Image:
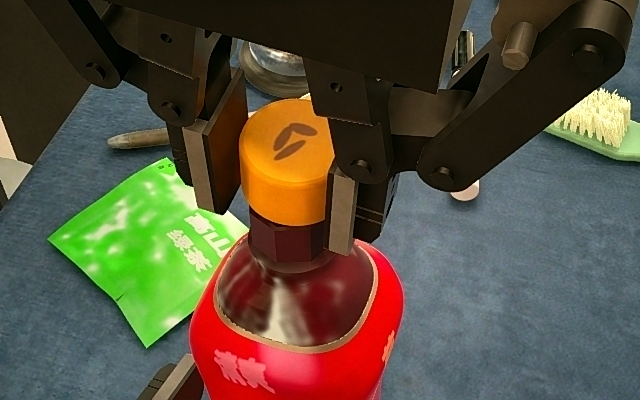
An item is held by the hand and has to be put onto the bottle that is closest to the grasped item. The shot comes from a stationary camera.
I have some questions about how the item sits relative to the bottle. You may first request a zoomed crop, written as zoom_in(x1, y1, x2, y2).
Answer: zoom_in(210, 120, 370, 280)
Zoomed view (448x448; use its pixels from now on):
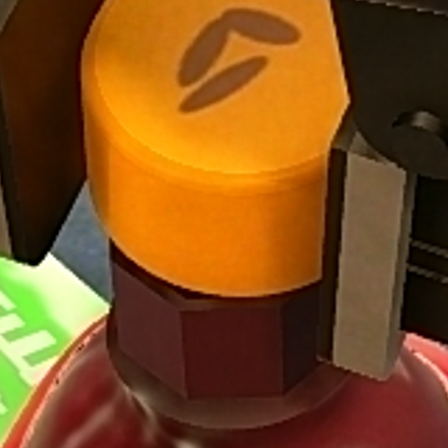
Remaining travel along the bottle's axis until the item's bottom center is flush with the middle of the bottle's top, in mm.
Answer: 5 mm
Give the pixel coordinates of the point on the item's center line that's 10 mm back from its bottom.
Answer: (242, 107)
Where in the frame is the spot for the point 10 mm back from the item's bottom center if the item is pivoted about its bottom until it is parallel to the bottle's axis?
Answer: (239, 98)
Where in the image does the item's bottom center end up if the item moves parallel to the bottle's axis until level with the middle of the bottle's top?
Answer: (244, 201)
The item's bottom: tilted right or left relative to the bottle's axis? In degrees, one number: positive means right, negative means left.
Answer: -1.2
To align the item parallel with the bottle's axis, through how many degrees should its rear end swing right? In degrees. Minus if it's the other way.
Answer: -1.2
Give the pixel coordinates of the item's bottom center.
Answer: (242, 169)
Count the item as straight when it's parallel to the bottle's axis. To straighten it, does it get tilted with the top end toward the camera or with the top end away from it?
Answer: Top away
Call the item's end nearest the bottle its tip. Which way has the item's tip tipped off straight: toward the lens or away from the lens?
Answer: Away from the lens, by 6.2°.
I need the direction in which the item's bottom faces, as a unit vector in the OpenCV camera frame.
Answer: [-0.01, 0.58, 0.82]
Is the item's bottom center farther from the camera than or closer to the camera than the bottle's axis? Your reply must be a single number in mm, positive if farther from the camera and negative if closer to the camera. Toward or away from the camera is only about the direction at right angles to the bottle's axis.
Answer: +2
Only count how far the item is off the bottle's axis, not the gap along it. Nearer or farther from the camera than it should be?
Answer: farther
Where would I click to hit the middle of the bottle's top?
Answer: (228, 217)
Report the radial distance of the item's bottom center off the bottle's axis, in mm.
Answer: 3
